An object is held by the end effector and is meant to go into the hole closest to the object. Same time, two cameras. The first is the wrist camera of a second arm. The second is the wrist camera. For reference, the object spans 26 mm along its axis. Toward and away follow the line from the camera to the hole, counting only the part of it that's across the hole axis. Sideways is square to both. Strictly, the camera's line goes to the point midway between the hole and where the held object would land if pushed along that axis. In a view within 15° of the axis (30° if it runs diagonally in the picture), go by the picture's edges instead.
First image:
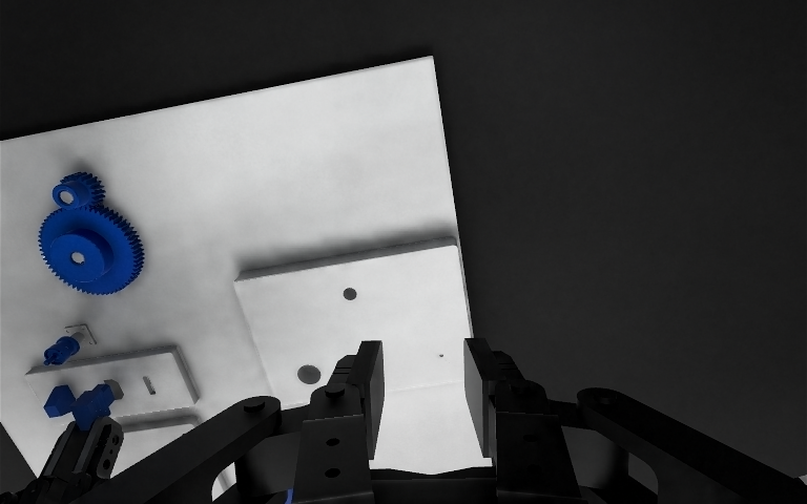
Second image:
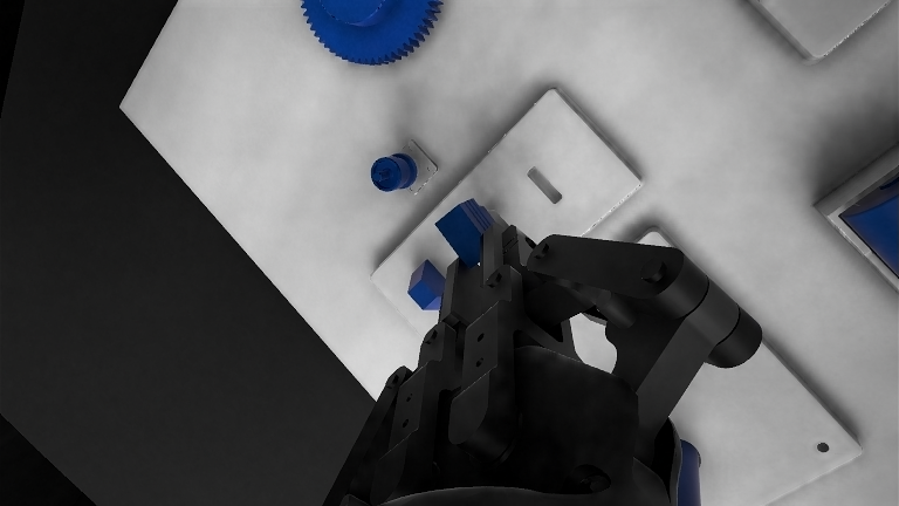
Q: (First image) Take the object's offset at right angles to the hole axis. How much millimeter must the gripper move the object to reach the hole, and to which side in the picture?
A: 2.3 mm to the right
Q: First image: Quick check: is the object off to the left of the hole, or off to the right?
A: It's off to the left.
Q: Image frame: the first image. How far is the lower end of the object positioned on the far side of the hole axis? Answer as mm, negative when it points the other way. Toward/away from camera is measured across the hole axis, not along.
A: -2.9
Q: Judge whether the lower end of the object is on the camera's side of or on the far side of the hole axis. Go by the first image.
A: camera's side
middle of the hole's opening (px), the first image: [114, 389]
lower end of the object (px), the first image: [107, 393]
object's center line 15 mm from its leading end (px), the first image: [93, 407]
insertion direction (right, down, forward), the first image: [0.01, -0.37, 0.93]
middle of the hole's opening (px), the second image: [495, 228]
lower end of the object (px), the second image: [485, 224]
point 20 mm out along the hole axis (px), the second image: [480, 238]
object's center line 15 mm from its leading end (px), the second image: [473, 231]
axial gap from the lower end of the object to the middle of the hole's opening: 8.3 mm
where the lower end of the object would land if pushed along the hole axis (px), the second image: [491, 220]
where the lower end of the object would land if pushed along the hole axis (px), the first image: [114, 385]
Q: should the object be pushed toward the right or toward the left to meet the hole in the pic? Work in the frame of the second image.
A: toward the right
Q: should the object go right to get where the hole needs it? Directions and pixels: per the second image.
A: yes
